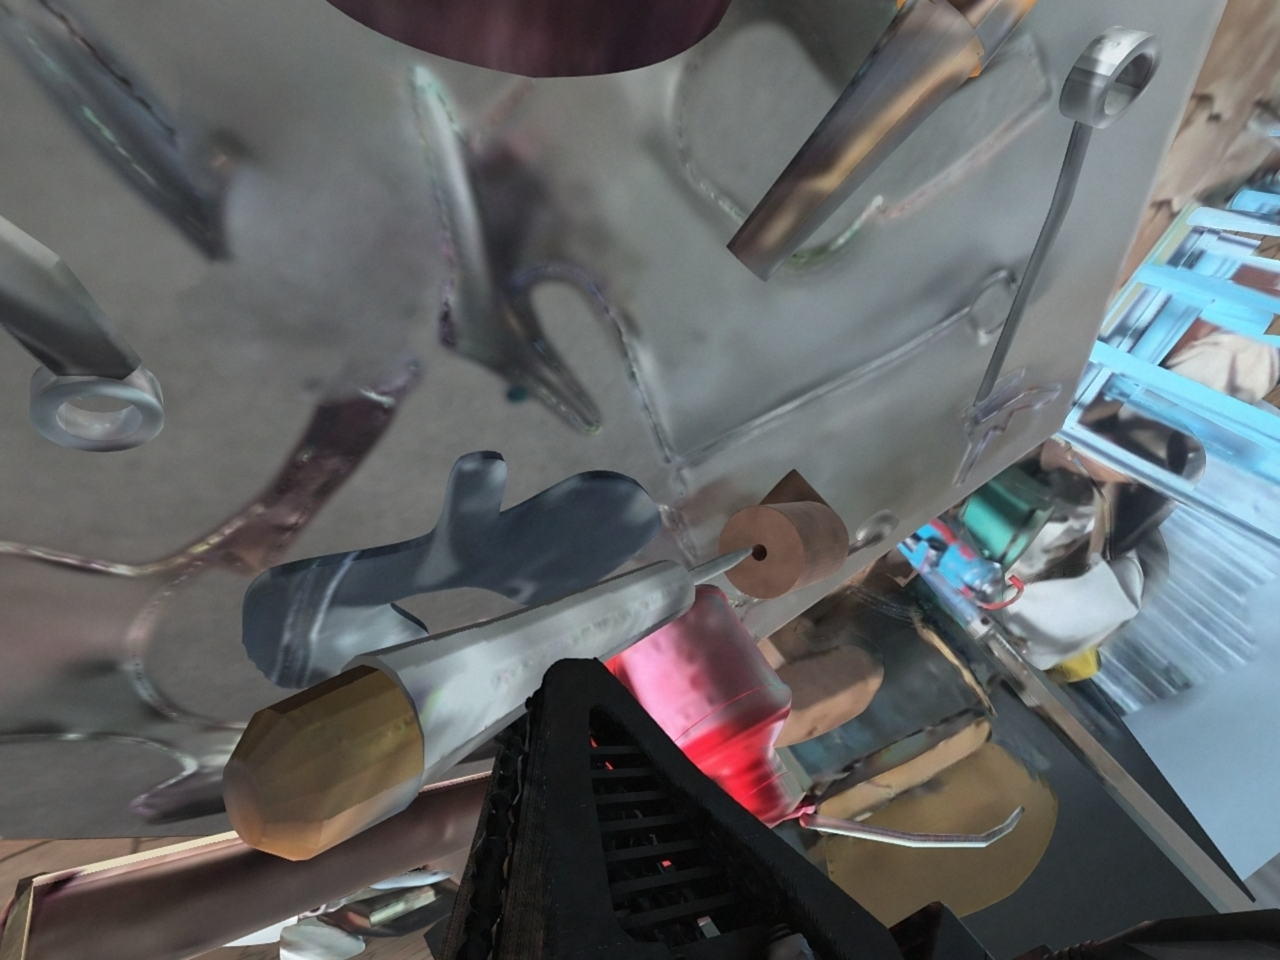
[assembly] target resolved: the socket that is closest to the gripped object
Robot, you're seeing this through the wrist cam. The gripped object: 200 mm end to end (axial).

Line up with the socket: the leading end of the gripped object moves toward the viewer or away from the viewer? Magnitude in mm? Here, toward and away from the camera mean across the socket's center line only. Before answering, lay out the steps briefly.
Leading end at (749, 550), socket at (759, 552)
Gap along the axis ≈ 1.9 mm
Pushed straight in, it lands at (751, 550)
Its miss has a component of 7.0 px away from the viewer
Scale that way ≈ 2.07 px/mm
Offset = 7.0 / 2.07 = 3.4 mm
Answer: 3.4 mm toward
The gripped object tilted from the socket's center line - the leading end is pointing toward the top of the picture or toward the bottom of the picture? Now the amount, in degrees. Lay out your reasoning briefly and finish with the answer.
Leading end at (749, 550)
50 mm back along its center line: (698, 574)
If it were straight, that would be at (687, 563)
The difference has a component of 12.8 px toward the bottom of the picture
At about 2.78 px/mm, that's 12.8 / 2.78 = 4.6 mm
Its back end leans asin(4.6 / 50) = 5° that way, so its leading end points toward the top of the picture
Answer: 5° up
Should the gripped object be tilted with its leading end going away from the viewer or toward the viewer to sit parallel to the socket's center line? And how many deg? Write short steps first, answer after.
Leading end at (749, 550)
50 mm back along its center line: (698, 574)
If it were straight, that would be at (687, 563)
The difference has a component of 7.9 px toward the viewer
At about 2.3 px/mm, that's 7.9 / 2.3 = 3.4 mm
Its back end leans asin(3.4 / 50) = 4° that way, so its leading end points away from the viewer
Answer: 4° toward
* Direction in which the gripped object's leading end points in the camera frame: [0.53, -0.07, 0.85]
